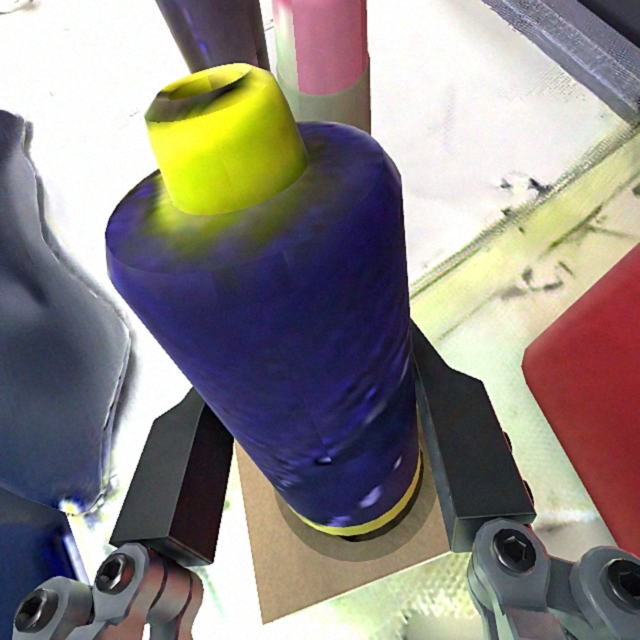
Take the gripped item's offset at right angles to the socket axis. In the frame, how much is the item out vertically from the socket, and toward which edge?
1 mm, toward the top edge
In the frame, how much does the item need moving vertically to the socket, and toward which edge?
1 mm, toward the bottom edge
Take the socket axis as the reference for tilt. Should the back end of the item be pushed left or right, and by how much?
Left, 6°
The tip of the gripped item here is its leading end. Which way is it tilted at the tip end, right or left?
left
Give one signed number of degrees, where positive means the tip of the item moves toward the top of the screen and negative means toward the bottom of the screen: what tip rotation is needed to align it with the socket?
8
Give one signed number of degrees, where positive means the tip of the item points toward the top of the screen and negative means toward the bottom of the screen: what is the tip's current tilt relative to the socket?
-8
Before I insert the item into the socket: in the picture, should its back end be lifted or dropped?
Dropped
